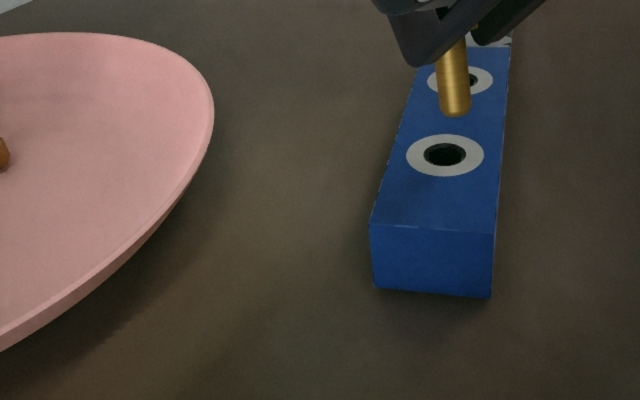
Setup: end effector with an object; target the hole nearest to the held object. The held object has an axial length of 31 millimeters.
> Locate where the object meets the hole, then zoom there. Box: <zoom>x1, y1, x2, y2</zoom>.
<zoom>330, 40, 520, 230</zoom>
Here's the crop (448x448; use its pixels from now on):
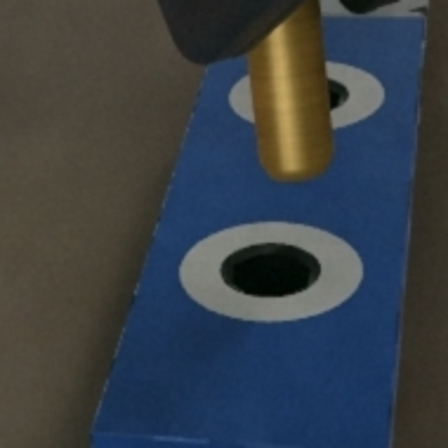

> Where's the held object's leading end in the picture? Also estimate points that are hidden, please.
[298, 173]

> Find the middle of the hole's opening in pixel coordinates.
[269, 269]

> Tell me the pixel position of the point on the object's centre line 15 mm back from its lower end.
[283, 37]

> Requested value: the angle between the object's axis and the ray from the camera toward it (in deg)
70.6°

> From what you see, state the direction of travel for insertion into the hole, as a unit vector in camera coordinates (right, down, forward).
[0.11, 0.79, 0.60]

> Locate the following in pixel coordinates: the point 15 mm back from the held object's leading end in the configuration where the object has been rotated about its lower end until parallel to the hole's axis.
[300, 45]

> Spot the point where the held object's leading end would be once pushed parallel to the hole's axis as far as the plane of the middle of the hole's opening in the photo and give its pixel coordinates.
[296, 289]

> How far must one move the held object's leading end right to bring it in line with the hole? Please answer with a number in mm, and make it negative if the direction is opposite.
-3.1

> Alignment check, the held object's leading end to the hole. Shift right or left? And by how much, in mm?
left, 3.1 mm

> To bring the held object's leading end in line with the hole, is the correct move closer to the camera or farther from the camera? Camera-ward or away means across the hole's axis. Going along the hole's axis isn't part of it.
farther

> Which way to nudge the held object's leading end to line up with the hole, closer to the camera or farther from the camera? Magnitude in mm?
farther, 4.1 mm

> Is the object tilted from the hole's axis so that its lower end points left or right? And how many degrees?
right, 6.4°

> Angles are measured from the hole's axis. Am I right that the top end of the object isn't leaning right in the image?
Yes

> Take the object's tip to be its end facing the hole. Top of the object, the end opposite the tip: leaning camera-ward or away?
Away

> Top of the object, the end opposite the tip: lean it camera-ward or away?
Camera-ward
